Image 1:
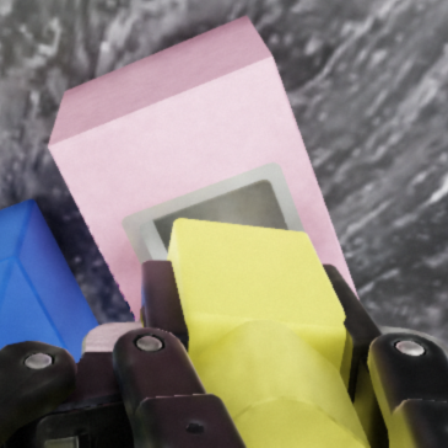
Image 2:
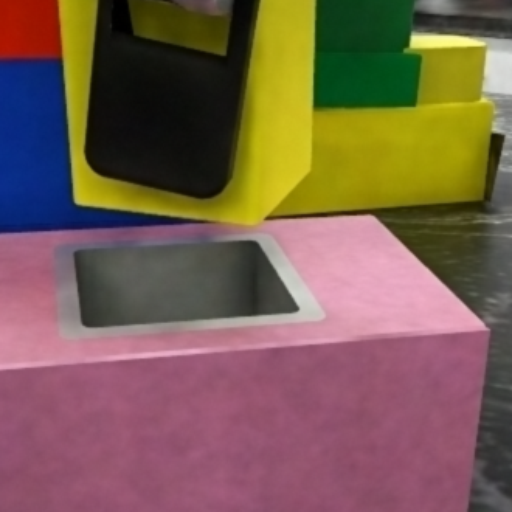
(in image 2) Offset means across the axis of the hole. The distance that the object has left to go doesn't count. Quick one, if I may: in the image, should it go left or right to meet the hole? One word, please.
left
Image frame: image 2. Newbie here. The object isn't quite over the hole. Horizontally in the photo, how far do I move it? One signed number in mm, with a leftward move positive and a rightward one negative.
+3 mm
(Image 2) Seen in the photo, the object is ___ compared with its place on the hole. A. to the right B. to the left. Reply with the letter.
A
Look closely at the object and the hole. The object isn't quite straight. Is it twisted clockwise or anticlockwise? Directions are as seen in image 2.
clockwise
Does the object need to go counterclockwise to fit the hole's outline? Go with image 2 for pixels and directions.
Yes
